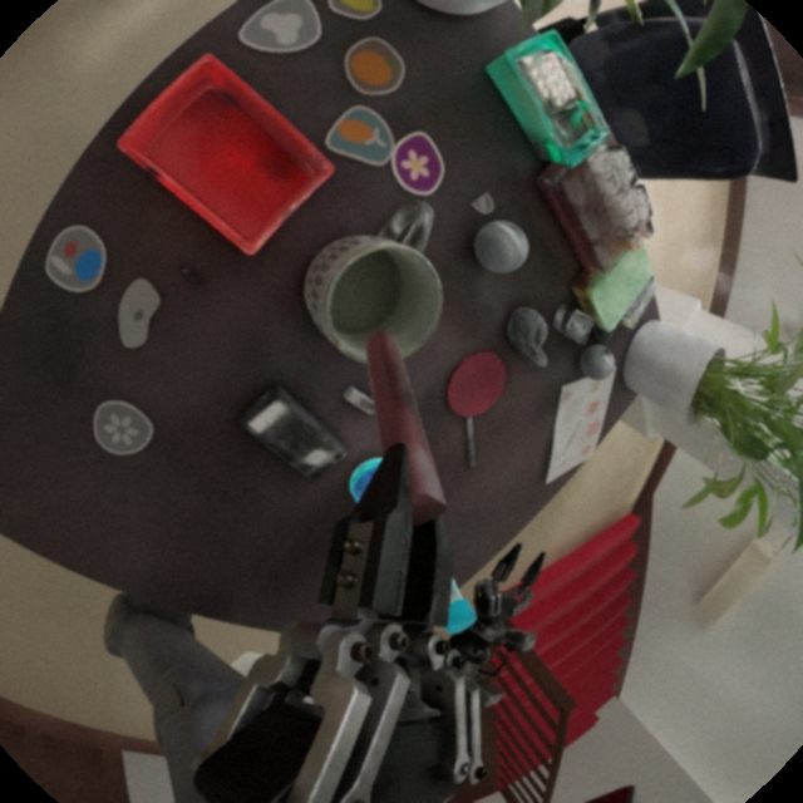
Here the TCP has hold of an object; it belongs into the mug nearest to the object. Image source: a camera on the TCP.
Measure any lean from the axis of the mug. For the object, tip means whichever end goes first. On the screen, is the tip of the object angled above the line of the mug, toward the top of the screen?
Yes
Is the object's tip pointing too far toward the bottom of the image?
No
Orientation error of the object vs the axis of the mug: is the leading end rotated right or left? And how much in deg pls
right, 14 deg
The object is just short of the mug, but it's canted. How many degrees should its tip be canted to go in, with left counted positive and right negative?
+14°
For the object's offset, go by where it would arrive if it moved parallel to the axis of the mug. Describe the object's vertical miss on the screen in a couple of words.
Too far down
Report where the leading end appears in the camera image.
[381, 344]
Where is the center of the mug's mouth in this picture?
[387, 306]
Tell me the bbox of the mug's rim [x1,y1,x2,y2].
[330, 248, 438, 360]
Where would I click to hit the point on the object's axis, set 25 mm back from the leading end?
[386, 367]
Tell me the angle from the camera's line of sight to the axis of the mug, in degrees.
26 deg
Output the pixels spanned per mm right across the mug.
1.3
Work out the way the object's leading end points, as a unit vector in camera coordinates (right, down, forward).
[-0.16, -0.61, 0.77]
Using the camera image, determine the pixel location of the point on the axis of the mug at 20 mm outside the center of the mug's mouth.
[398, 313]
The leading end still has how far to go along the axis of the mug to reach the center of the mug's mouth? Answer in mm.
65 mm
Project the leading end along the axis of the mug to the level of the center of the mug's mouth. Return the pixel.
[349, 315]
